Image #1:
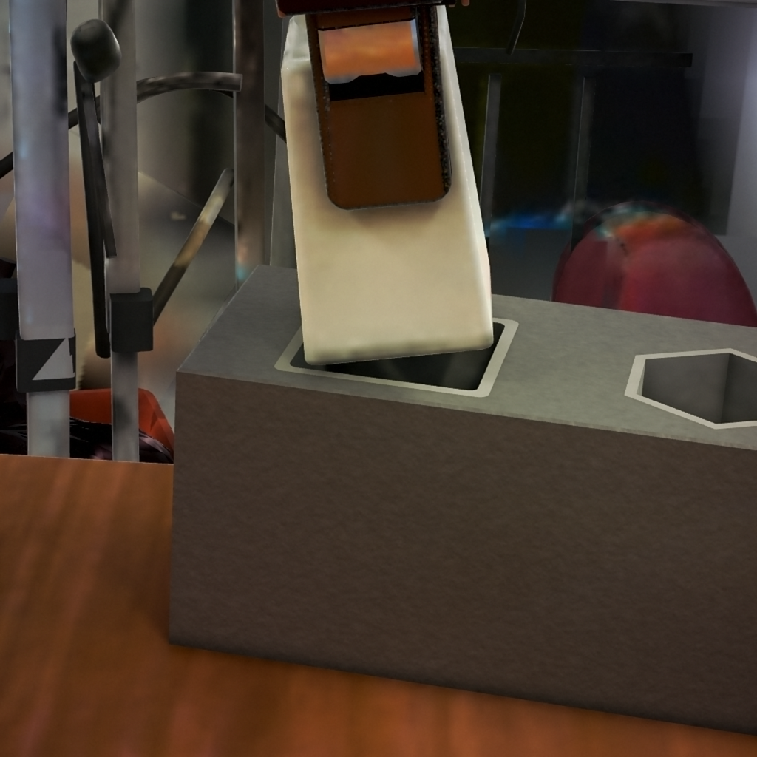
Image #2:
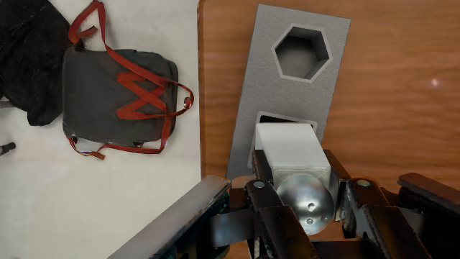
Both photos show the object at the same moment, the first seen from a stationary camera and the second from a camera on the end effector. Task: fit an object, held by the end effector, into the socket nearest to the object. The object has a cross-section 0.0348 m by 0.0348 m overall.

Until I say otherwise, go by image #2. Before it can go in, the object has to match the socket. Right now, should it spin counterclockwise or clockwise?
clockwise
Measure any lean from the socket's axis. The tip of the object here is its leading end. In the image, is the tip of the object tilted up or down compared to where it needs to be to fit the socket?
up
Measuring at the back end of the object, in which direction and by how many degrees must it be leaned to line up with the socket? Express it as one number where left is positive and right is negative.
+4.7°
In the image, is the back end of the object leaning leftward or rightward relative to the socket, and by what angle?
Rightward, 4.7°
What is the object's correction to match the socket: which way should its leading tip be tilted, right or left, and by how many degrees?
Right, 4.7 degrees
